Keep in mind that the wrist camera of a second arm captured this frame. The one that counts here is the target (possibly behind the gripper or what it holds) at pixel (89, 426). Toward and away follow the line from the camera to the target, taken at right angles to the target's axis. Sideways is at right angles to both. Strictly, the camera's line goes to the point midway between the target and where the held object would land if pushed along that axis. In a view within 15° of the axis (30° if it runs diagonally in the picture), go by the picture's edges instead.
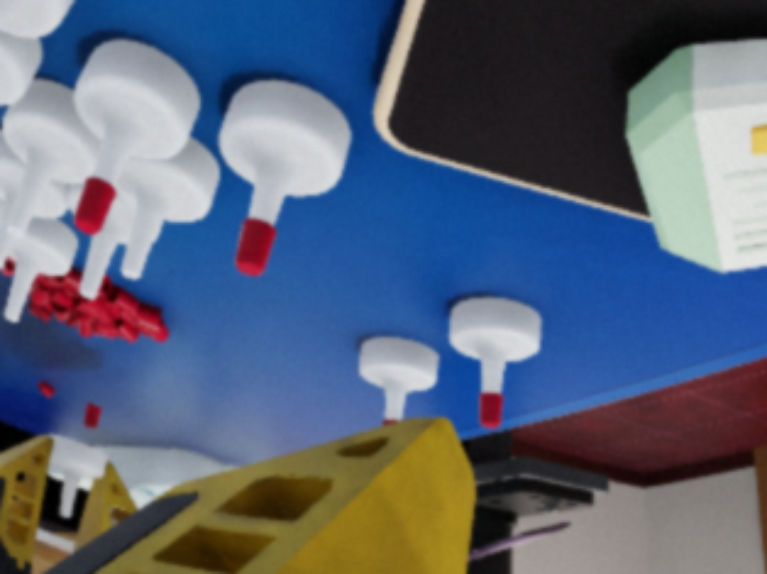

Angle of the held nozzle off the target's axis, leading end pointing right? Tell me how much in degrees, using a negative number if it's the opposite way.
+1.0
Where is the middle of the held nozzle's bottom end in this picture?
[78, 445]
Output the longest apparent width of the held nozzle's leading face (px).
63
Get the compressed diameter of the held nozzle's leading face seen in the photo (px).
8
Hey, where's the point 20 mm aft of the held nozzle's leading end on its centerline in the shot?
[70, 485]
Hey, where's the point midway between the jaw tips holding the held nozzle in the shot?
[78, 448]
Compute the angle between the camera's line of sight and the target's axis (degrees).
80.2
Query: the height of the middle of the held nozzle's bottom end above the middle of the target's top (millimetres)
10.7
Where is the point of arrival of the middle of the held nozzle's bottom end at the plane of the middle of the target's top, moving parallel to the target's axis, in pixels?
[82, 424]
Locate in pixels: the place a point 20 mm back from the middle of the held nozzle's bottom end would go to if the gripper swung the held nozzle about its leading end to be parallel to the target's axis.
[71, 485]
